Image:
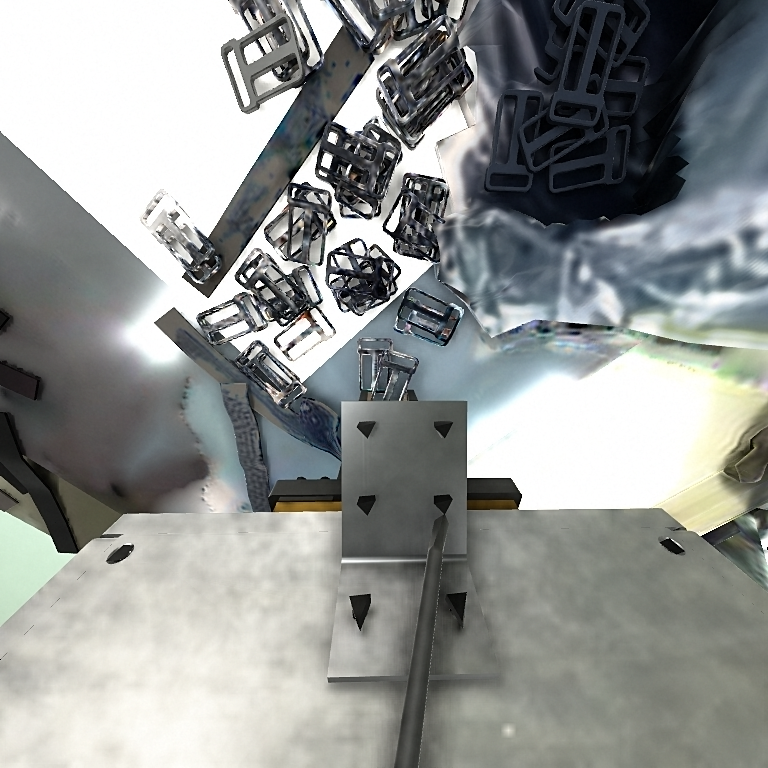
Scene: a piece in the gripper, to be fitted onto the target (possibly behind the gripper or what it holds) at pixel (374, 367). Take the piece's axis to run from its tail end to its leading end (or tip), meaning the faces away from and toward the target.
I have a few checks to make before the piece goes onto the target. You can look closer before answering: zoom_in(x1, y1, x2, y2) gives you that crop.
zoom_in(330, 320, 450, 440)
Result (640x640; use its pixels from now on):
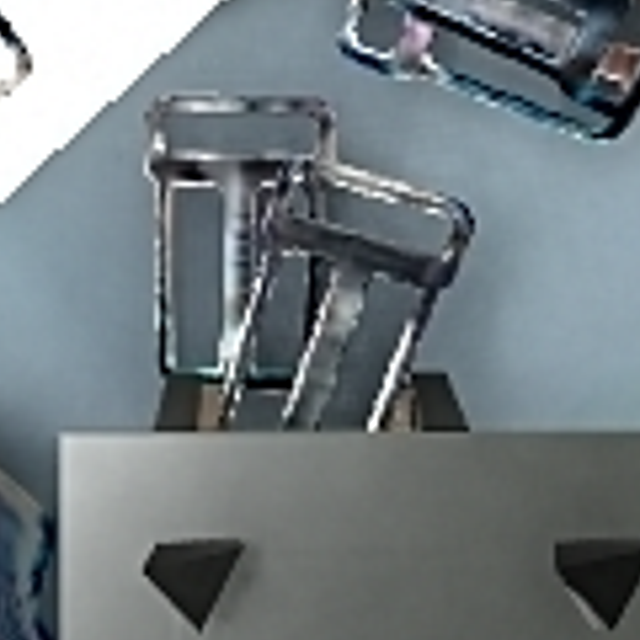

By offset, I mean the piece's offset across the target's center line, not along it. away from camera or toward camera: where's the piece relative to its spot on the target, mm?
away from camera, 6.8 mm

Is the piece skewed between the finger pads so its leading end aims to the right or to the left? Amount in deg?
Hard to tell from this view: probably between 12° left and 47° right. A closer look or another angle would help.

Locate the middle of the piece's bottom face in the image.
(332, 326)

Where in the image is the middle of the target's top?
(238, 250)

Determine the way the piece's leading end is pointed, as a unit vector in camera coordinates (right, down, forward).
[-0.02, -0.36, 0.93]

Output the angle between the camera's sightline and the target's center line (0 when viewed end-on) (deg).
15°

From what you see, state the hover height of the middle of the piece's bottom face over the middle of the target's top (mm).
10.4 mm

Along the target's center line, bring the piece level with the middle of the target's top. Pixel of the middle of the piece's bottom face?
(327, 299)
